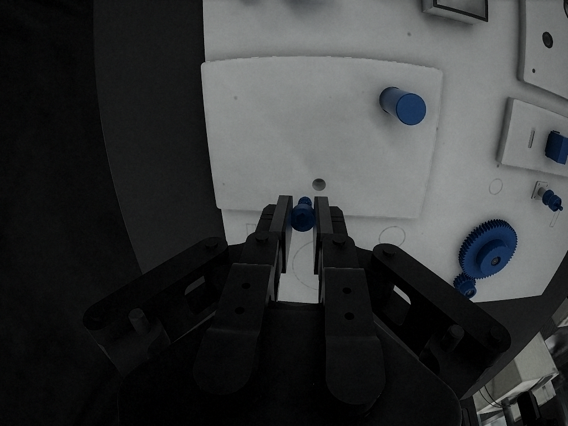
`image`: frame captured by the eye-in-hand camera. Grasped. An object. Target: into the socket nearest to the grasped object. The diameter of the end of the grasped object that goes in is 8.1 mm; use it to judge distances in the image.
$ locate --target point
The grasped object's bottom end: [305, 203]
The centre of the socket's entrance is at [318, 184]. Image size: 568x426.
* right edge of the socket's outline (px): [325, 185]
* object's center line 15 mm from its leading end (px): [303, 211]
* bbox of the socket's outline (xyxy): [312, 178, 325, 190]
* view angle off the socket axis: 24°
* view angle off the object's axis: 18°
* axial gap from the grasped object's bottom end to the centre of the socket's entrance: 24 mm
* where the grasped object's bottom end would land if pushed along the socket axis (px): [307, 186]

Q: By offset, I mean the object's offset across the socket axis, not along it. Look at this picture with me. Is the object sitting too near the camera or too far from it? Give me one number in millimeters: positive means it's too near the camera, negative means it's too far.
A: -2 mm

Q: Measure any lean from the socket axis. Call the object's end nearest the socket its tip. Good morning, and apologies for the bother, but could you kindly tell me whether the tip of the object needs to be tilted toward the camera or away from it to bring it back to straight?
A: Toward

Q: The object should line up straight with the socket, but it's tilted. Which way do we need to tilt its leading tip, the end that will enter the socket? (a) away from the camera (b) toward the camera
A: b

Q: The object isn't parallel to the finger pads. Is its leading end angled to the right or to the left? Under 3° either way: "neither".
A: neither
